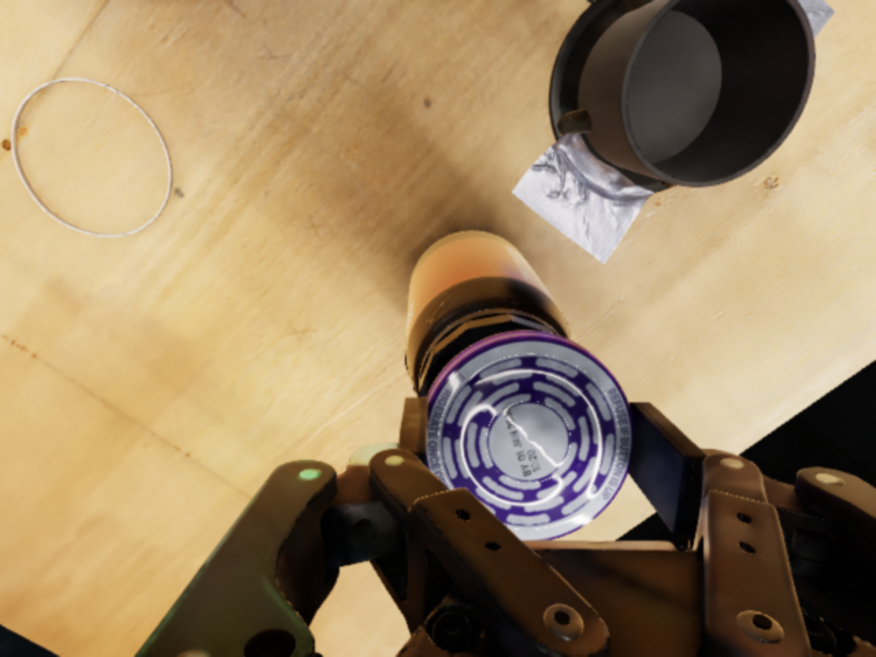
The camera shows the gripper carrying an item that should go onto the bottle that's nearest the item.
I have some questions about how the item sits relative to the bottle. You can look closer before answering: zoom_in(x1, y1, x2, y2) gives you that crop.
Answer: zoom_in(310, 280, 670, 640)
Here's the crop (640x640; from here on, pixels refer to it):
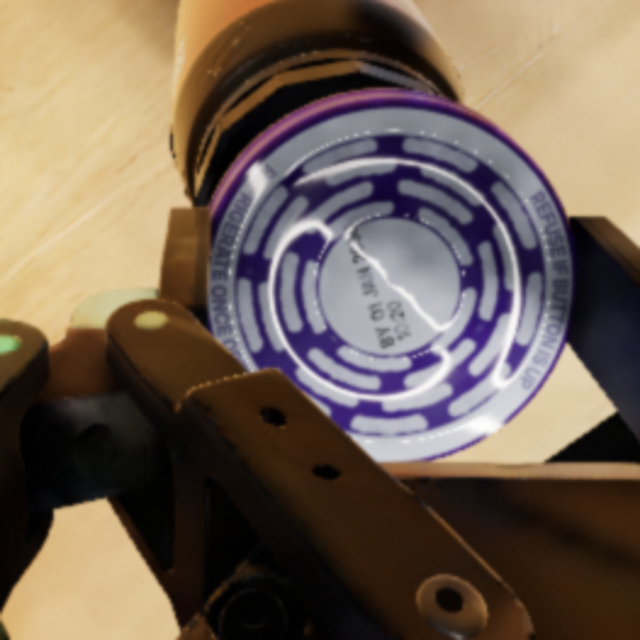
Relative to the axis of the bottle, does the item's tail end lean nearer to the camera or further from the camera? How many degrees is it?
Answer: 15° nearer
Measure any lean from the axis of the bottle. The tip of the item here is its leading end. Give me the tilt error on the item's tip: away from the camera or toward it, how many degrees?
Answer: Away from the camera, 15°
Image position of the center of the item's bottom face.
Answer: (380, 272)
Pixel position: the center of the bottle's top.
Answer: (340, 206)
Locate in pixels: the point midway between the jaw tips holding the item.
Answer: (375, 246)
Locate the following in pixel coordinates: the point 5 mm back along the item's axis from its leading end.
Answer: (386, 281)
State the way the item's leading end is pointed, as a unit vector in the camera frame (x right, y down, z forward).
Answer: [-0.02, -0.12, 0.99]
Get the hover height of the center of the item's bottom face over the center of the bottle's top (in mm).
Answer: 26.4
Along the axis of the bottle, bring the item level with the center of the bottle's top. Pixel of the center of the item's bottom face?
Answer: (356, 199)
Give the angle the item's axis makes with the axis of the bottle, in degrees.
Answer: 16
